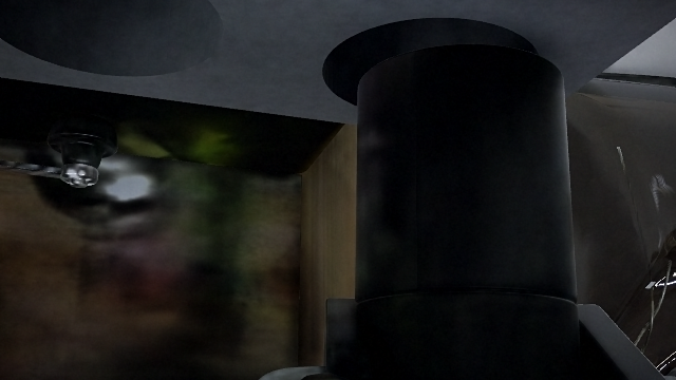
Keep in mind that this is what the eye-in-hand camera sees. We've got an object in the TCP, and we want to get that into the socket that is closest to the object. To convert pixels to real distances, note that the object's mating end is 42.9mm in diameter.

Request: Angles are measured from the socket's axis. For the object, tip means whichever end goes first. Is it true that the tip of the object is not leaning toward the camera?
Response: No
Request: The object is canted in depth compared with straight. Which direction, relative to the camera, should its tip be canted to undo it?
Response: Away from the camera
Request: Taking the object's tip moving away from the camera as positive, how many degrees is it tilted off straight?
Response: -3°
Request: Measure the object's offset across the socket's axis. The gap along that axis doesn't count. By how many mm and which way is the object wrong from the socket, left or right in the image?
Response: 6 mm right
